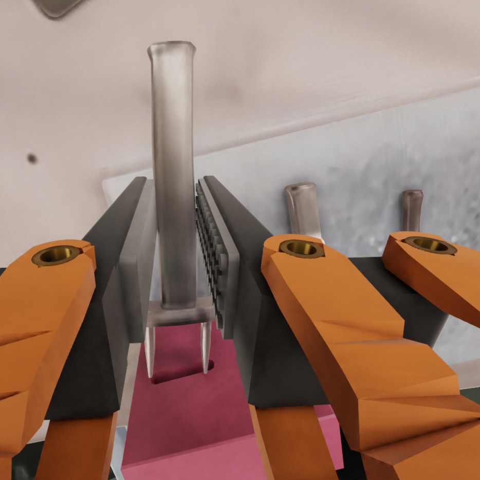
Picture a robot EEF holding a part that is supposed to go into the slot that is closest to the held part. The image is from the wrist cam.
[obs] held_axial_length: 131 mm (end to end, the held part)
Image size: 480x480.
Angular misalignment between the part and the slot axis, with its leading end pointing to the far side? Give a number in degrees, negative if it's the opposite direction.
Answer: -3
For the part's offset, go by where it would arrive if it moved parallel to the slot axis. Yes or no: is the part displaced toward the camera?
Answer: Yes
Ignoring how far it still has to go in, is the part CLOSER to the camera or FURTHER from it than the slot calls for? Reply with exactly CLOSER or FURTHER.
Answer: CLOSER
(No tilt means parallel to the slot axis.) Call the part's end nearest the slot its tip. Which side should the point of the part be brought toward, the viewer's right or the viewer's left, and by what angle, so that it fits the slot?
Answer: The viewer's right, 13°
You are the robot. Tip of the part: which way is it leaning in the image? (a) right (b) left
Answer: b
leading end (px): (178, 375)
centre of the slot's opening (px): (182, 371)
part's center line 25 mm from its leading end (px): (176, 323)
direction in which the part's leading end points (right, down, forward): [0.02, 0.98, 0.20]
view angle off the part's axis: 54 deg
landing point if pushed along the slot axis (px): (179, 380)
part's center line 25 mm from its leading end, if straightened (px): (163, 327)
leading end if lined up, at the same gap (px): (180, 366)
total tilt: 13 deg
